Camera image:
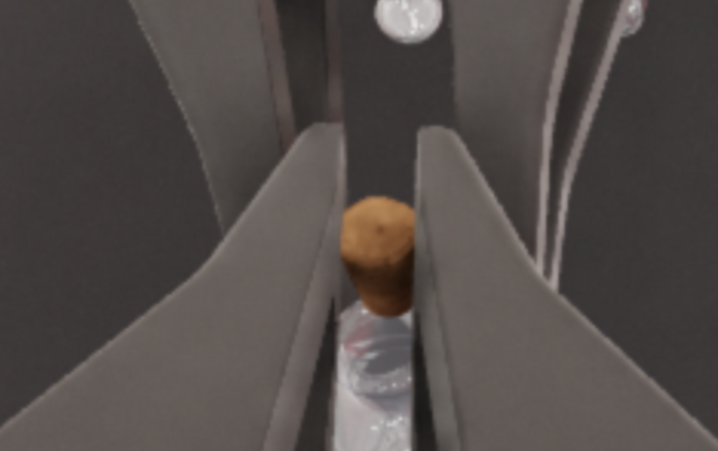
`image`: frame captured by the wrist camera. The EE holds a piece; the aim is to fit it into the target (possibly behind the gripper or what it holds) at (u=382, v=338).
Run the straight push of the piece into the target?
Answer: No. Shift the piece 1.9 mm to the left and 2.5 mm nearer to the camera. Then push it straight in.
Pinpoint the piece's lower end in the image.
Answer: (393, 297)
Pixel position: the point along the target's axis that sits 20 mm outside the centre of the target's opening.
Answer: (341, 198)
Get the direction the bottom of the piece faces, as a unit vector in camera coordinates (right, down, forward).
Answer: [0.15, 0.73, 0.67]
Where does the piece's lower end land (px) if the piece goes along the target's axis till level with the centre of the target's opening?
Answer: (396, 310)
